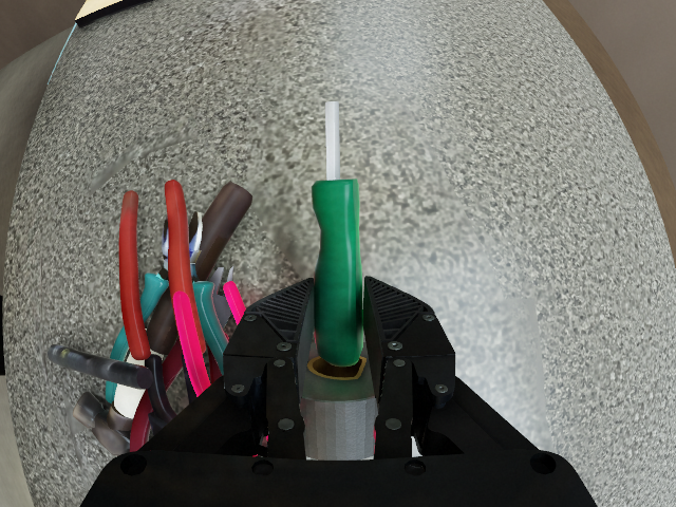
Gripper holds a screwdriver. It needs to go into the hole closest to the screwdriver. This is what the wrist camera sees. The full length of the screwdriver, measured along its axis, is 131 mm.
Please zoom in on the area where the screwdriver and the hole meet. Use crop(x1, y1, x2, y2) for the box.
crop(180, 180, 430, 430)
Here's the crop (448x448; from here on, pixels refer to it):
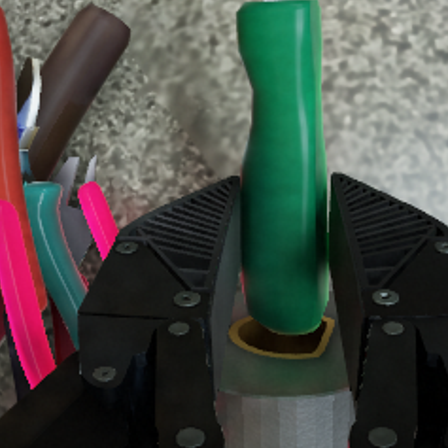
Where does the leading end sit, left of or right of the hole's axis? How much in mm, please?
2 mm right
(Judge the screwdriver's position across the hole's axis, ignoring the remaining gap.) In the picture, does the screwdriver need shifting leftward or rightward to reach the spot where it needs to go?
It needs shifting leftward.
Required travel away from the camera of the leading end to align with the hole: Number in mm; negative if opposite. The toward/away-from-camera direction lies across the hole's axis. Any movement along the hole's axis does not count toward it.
4
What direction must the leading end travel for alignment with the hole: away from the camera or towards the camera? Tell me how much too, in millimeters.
4 mm away
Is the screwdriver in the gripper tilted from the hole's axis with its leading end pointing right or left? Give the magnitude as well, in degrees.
1.0° right
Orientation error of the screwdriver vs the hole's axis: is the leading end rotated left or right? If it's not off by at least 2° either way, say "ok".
ok
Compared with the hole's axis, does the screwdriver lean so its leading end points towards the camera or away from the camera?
away
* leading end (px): (291, 325)
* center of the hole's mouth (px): (285, 333)
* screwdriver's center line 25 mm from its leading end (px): (288, 251)
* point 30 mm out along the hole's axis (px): (284, 242)
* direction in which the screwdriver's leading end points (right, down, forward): [0.03, 0.97, 0.24]
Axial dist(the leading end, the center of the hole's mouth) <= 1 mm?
no
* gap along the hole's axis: 5 mm
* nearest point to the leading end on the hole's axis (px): (285, 319)
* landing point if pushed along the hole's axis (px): (291, 339)
